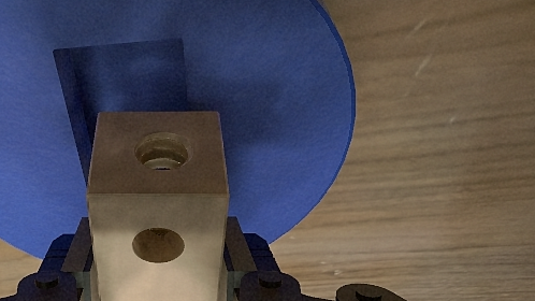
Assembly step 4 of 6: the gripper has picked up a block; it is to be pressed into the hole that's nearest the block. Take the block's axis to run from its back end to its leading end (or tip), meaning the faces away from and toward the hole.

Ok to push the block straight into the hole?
No. Twist the block 5° counterclockwise, as seen from its back end. Move the block 8 mm left and 10 mm closer to the camera. Then guide it straight in.
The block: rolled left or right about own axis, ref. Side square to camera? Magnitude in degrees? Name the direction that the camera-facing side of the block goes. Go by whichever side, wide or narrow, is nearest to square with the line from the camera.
1° left
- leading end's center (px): (159, 200)
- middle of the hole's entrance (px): (133, 145)
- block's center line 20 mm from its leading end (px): (158, 255)
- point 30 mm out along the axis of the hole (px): (128, 222)
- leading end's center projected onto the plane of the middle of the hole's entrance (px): (159, 172)
